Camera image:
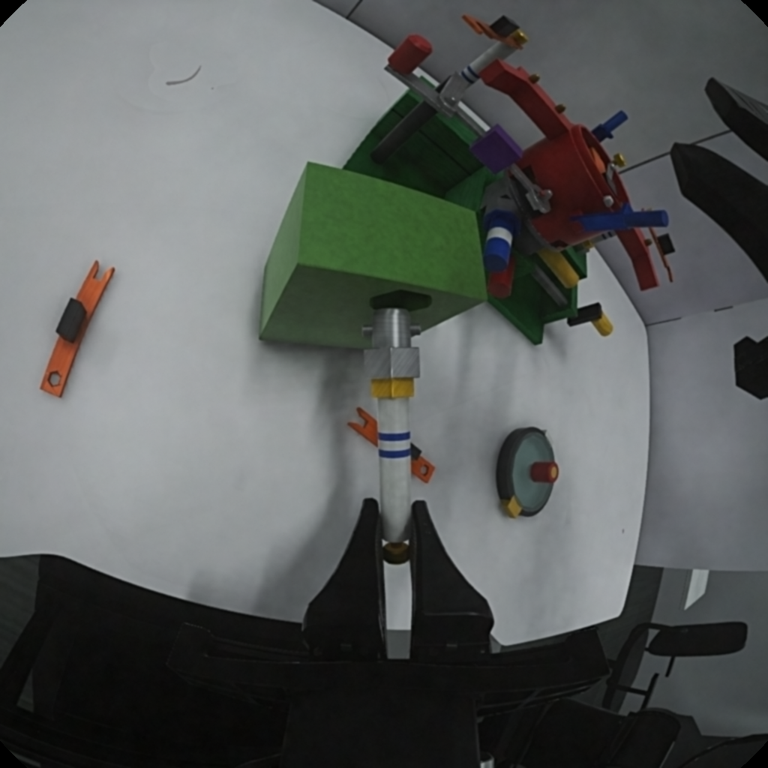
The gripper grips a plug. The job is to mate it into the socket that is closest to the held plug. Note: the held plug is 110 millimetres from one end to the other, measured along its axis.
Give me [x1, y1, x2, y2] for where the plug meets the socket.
[200, 180, 530, 510]
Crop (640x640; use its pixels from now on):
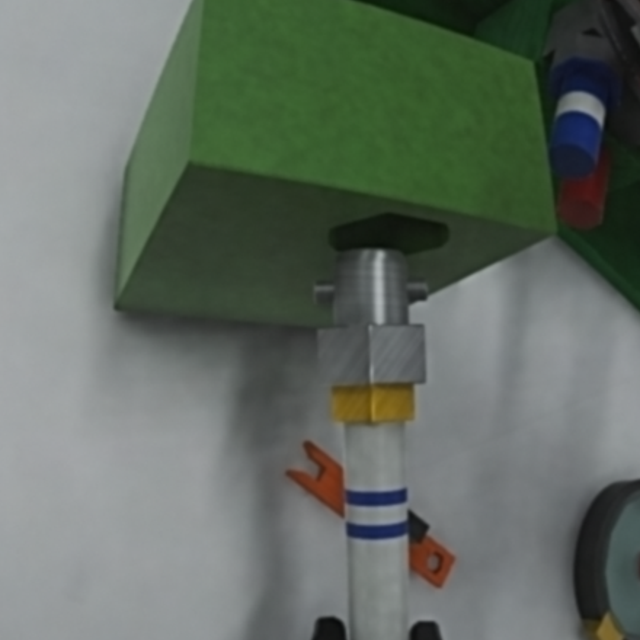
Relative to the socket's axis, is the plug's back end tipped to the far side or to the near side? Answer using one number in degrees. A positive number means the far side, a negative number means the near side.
+10
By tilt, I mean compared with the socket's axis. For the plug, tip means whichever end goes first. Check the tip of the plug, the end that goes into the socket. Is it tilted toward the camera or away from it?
Toward the camera
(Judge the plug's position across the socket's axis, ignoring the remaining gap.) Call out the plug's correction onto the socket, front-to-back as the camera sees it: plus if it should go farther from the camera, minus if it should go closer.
-1.7 mm
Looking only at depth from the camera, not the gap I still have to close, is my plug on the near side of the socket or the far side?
It's on the far side.
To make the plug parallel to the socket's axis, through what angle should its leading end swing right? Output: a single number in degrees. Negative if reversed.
0
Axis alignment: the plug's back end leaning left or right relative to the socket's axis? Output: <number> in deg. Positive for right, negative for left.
0
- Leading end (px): (369, 254)
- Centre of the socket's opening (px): (388, 237)
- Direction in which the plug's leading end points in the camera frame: [-0.03, -1.00, -0.02]
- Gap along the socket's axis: 3.0 mm
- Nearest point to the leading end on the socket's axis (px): (389, 250)
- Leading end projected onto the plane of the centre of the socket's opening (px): (369, 241)
